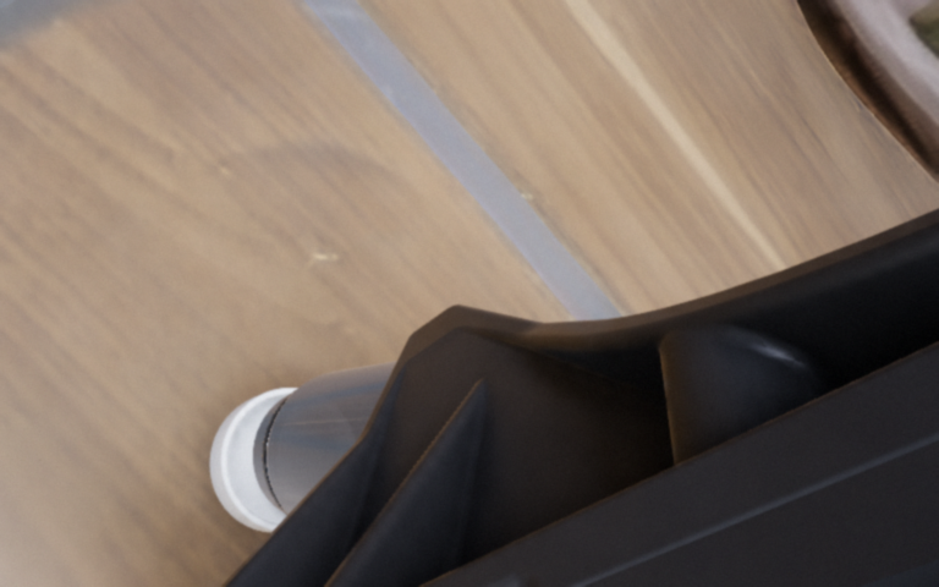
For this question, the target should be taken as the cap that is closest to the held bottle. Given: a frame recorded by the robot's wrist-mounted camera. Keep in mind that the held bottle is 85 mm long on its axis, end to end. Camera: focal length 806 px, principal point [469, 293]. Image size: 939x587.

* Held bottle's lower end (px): [314, 452]
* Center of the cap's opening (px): [293, 458]
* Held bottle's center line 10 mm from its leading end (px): [333, 452]
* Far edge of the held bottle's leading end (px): [369, 440]
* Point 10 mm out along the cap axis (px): [308, 454]
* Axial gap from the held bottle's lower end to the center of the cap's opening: 13.2 mm
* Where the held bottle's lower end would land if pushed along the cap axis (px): [294, 457]
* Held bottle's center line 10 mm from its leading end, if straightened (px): [331, 448]
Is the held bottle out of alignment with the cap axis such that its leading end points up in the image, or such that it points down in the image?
Up
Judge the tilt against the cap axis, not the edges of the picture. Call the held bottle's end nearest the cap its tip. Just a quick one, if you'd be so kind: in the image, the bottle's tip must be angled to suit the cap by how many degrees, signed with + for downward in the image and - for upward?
+6°
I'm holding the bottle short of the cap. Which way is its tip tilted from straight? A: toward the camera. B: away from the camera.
A
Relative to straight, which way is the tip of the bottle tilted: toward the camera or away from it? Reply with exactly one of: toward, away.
toward
